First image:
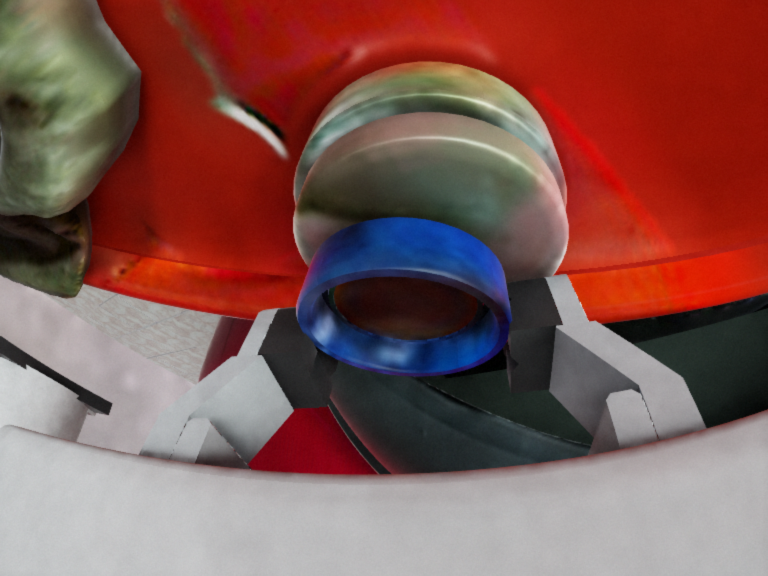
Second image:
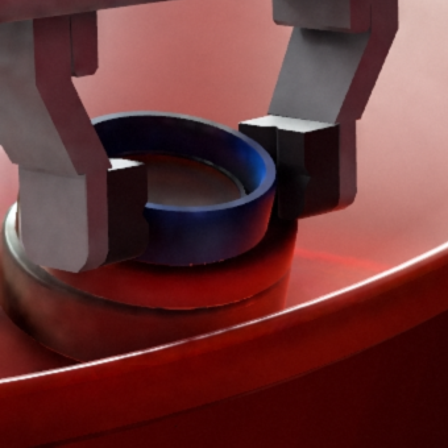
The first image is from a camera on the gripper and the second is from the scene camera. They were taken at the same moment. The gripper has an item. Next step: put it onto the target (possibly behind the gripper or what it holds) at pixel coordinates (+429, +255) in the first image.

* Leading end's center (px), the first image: (407,283)
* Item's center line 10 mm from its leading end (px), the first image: (403,325)
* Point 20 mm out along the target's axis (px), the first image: (424,349)
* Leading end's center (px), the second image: (161,215)
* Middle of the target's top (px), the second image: (160,201)
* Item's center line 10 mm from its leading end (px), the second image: (167,168)
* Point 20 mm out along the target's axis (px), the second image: (172,108)
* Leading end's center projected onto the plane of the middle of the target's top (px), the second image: (160,222)
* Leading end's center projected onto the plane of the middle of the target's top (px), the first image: (407,277)
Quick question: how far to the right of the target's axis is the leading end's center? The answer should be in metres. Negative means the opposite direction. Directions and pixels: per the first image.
-0.0040
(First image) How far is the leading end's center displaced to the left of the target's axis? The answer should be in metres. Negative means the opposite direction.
0.0040
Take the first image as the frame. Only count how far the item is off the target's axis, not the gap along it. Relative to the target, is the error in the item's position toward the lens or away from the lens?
Away from the lens
